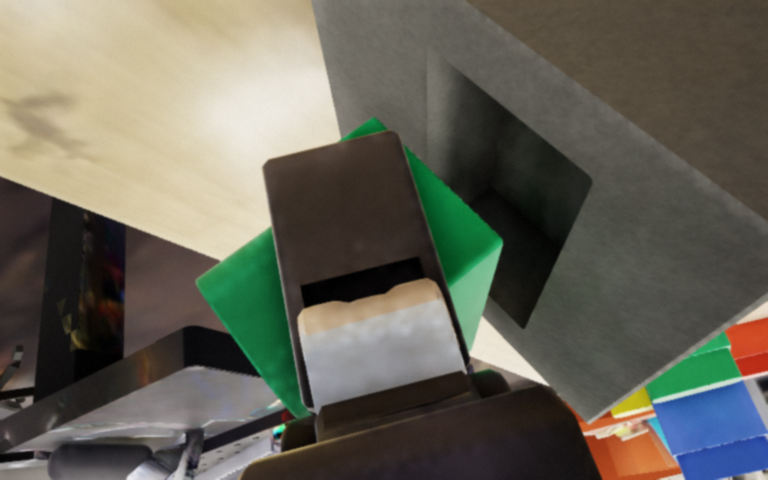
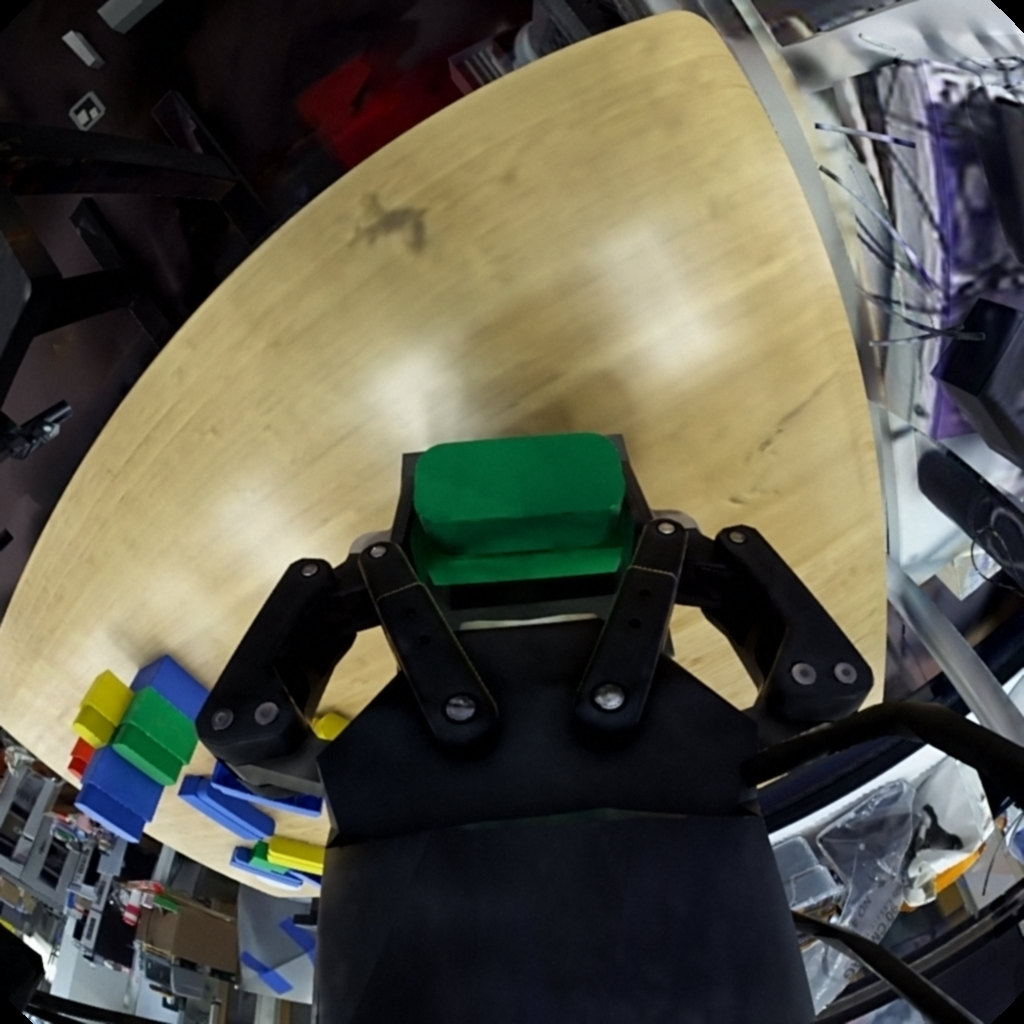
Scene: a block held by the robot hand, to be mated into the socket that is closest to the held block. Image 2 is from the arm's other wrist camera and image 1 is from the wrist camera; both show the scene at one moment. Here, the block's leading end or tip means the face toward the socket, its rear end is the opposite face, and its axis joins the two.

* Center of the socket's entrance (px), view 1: [484, 215]
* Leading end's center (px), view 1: [431, 254]
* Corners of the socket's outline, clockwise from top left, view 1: [427, 44], [594, 179], [523, 330], [427, 234]
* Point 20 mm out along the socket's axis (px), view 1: [411, 273]
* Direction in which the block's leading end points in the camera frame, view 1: [0.77, -0.59, 0.23]
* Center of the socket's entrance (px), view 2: [531, 558]
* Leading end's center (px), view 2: [522, 538]
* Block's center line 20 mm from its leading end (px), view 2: [520, 509]
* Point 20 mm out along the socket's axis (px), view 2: [530, 532]
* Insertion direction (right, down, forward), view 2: [0.04, 0.51, 0.86]
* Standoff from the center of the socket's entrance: 13.4 mm
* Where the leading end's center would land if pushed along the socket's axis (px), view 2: [523, 555]
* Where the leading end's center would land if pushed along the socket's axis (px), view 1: [478, 217]

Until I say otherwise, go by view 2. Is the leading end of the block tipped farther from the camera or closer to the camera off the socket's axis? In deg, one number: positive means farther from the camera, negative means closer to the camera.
-0.1

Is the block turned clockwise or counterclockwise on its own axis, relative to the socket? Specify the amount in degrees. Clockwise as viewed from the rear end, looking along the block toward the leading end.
1.5° clockwise

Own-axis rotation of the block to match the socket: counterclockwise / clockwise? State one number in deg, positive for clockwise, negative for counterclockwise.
-1.5

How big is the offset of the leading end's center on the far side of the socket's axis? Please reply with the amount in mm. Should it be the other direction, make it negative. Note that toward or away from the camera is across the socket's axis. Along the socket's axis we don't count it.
1.2

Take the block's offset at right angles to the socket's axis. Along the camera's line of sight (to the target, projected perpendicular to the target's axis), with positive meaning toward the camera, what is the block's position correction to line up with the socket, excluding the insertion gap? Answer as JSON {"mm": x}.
{"mm": 1.2}

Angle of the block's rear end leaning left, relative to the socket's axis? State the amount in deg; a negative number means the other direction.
0.7

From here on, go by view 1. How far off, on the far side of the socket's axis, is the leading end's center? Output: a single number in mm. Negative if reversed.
3.1

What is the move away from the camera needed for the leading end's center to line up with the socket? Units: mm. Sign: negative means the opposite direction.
-3.1
